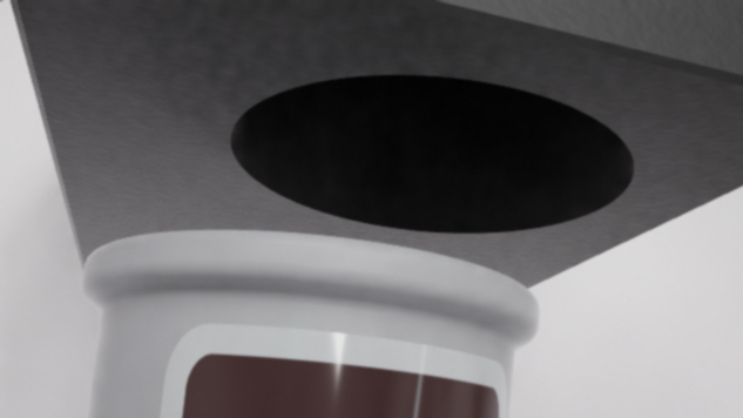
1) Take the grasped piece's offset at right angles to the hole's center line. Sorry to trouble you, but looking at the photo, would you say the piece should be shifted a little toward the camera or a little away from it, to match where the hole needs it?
away
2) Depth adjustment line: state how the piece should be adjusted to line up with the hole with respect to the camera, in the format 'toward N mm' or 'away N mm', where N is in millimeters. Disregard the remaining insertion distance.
away 6.5 mm
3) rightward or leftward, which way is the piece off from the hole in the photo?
leftward
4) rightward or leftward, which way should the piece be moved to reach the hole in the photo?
rightward
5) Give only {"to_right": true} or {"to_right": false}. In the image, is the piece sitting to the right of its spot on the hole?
{"to_right": false}
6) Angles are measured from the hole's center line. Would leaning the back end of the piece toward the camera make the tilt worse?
No
